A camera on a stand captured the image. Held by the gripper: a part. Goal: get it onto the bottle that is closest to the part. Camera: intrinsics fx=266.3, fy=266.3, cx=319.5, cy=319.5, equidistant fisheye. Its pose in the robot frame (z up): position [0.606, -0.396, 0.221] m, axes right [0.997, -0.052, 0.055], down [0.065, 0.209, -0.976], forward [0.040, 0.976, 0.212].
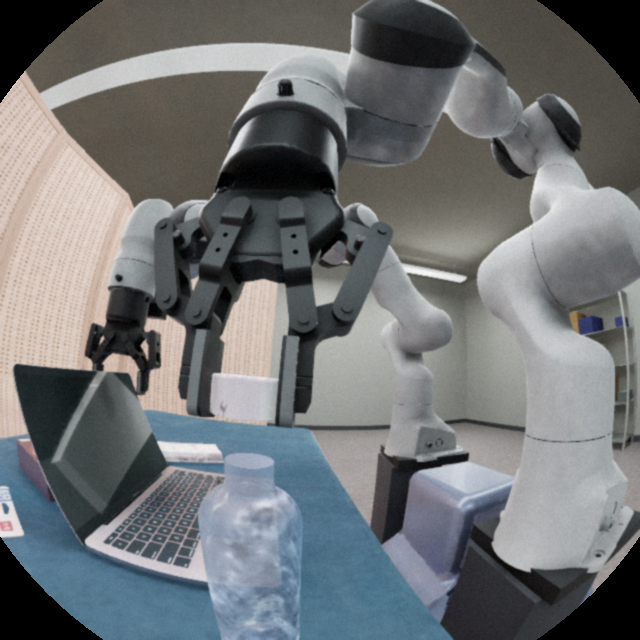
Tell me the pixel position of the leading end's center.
(245, 414)
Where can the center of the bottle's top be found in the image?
(249, 460)
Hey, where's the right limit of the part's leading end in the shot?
(280, 416)
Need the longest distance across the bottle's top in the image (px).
50
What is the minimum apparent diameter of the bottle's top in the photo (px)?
15
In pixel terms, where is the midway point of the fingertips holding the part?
(243, 406)
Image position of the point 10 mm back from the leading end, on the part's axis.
(246, 392)
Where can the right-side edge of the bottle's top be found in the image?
(274, 461)
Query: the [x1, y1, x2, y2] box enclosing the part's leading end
[209, 407, 280, 421]
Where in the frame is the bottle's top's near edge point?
(249, 468)
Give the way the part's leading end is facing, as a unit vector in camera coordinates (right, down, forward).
[-0.07, 0.98, -0.20]
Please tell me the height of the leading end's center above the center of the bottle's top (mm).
27
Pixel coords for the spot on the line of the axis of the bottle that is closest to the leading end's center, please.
(251, 409)
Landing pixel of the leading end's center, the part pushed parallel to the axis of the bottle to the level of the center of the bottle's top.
(243, 470)
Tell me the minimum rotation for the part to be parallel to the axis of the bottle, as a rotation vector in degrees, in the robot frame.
[-1, -1, 0]
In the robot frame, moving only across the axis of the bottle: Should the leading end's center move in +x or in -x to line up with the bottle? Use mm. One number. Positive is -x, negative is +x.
0
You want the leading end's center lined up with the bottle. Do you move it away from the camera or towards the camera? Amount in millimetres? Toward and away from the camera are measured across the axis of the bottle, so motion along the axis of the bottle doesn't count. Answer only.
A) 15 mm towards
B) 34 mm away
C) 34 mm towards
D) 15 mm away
D
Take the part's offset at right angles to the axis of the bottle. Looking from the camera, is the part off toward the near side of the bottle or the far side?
Near side
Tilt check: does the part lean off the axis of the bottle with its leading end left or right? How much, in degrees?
0°
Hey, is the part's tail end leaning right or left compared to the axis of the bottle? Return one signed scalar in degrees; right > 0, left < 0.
0
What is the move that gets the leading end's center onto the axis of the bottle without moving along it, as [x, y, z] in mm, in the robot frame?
[-0.4, 15.6, 0.0]
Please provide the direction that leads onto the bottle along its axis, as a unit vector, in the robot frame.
[0.00, 0.00, -1.00]
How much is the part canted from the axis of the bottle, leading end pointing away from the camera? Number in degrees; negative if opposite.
1
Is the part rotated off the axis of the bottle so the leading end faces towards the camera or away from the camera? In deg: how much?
1° away
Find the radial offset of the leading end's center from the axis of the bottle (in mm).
16
